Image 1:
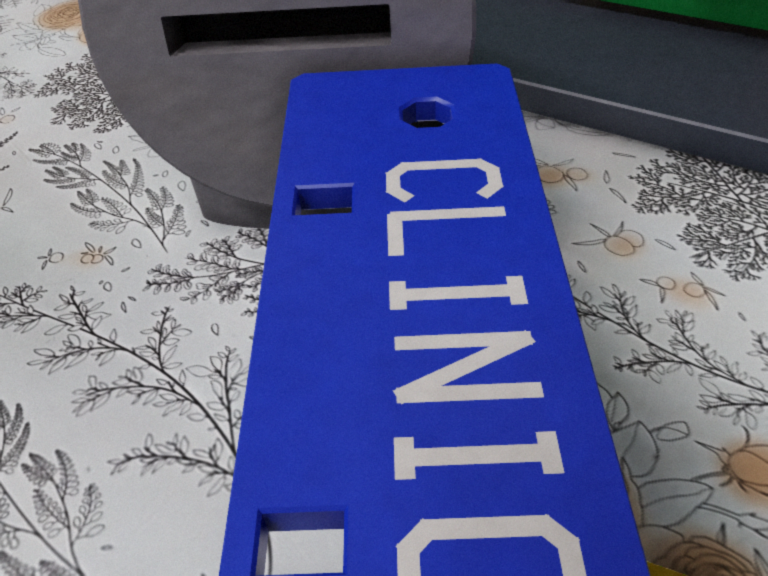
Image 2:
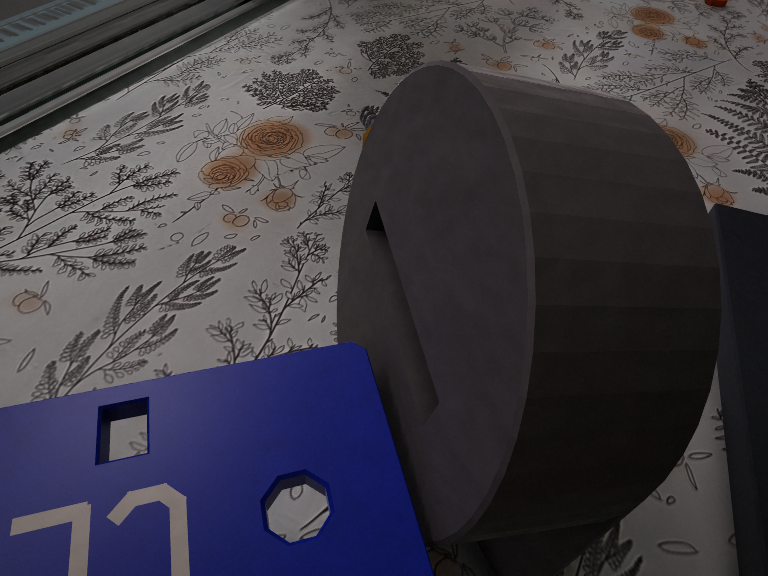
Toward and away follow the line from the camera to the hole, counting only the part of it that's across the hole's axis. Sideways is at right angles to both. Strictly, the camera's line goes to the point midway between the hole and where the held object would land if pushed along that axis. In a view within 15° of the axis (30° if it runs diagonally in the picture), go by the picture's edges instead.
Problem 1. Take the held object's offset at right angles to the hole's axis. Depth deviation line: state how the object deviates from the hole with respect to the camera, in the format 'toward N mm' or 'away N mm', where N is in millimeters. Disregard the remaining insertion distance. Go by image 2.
toward 6.2 mm

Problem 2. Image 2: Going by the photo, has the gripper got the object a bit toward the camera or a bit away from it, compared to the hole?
A bit toward the camera, 6.2 mm.

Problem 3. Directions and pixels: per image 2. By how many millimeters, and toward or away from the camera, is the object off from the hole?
6.2 mm toward the camera.

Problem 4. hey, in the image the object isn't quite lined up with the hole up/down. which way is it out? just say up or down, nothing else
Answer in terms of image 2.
down

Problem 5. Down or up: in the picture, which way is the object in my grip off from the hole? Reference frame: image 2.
down

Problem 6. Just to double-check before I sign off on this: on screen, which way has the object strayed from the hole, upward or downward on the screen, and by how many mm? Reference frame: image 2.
Downward, 34.9 mm

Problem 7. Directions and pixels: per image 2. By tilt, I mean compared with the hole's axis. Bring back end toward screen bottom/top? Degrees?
Toward screen top, 9.7°

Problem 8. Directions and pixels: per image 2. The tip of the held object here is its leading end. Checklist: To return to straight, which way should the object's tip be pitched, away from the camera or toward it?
The tip should be pitched 9.0° away from the camera.

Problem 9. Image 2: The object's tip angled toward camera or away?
toward

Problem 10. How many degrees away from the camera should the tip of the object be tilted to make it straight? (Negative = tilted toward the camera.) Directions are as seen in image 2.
9.0°
